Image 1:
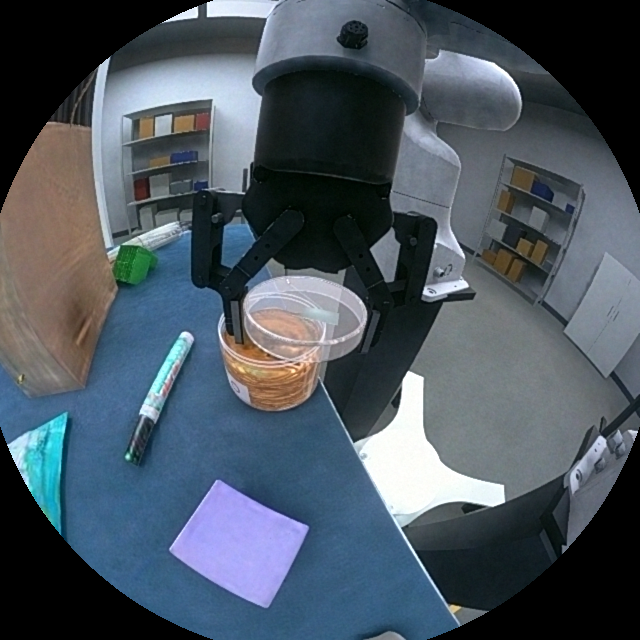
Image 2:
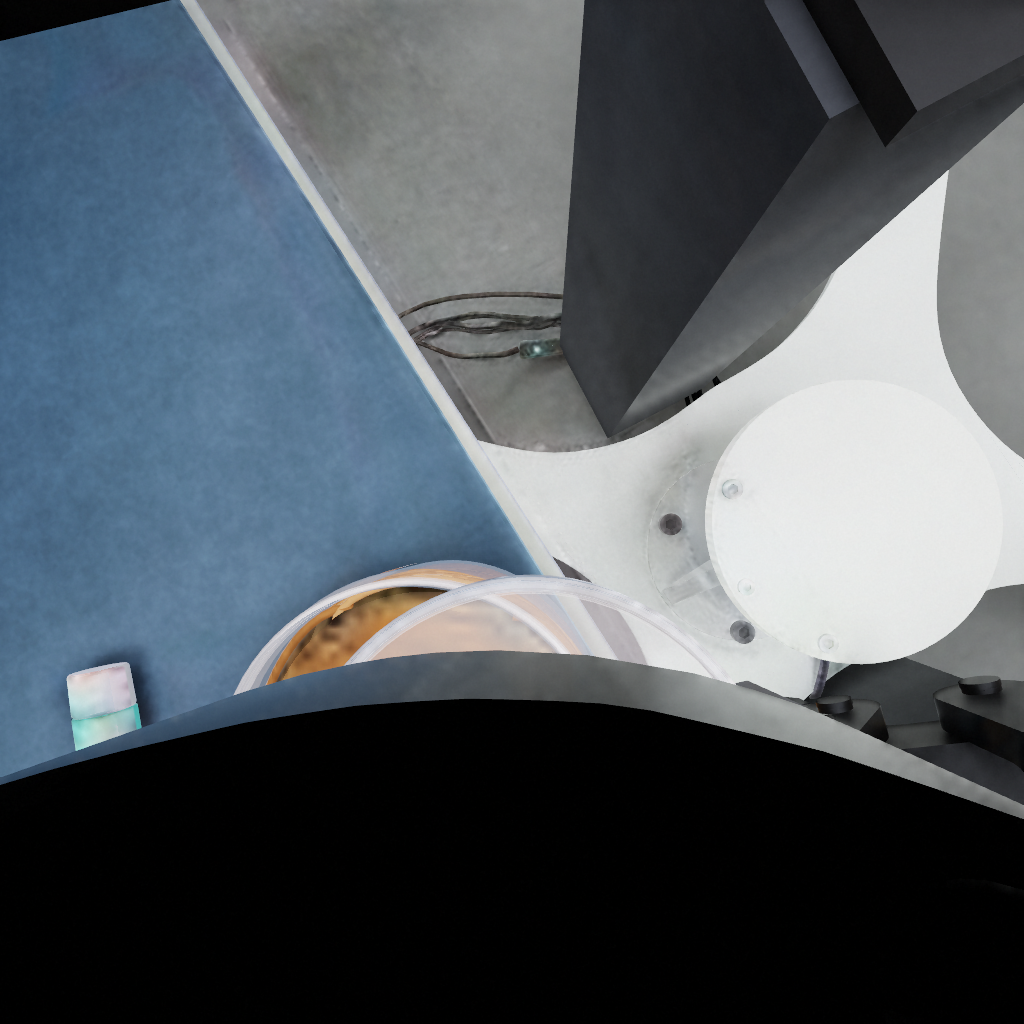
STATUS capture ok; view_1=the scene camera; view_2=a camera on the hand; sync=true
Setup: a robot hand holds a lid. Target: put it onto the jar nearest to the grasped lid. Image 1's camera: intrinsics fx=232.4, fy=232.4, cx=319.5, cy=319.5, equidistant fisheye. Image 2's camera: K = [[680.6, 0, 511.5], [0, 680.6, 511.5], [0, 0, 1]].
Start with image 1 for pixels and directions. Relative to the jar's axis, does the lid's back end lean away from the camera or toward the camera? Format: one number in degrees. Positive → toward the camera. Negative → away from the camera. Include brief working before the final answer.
Leading end at (304, 319)
10 mm back along its center line: (305, 307)
If it were straight, that would be at (305, 308)
The difference has a component of 0.4 px away from the camera
At about 0.88 px/mm, that's 0.4 / 0.88 = 0.5 mm
Its back end leans asin(0.5 / 10) = 3° that way, so its leading end points toward the camera
Answer: -3
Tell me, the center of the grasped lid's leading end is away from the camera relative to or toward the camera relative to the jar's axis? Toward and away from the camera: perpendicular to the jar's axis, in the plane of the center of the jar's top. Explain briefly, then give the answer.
Image 1: leading end at (304, 319), jar at (271, 321)
Image 2: leading end at (532, 799), jar at (411, 781)
Let g be the gap along the axis, d the offset away from image 1's camera, and s the offset to the right in image 1
s ≈ 23.0 mm
In image 1 it looks 0.3 mm out along the axis: 0.78 g + 0.63 d - 0.05 s = 0.3
In image 2 it looks -7.3 mm out along the axis: 0.39 g - 0.67 d - 0.63 s = -7.3
Solving: g = 7.2 mm, d = -6.6 mm
Answer: Toward
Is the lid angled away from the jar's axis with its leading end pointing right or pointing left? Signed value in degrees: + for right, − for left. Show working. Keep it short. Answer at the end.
Leading end at (304, 319)
10 mm back along its center line: (305, 307)
If it were straight, that would be at (305, 308)
The difference has a component of 0.4 px right
At about 1.49 px/mm, that's 0.4 / 1.49 = 0.3 mm
Its back end leans asin(0.3 / 10) = 2° that way, so its leading end points left
Answer: -2
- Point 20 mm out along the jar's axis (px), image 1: (271, 298)
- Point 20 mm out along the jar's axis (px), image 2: (388, 826)
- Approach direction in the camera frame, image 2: [0.05, 0.02, 1.00]
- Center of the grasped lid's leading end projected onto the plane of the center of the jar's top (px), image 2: (533, 784)
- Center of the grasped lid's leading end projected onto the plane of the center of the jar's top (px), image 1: (303, 327)
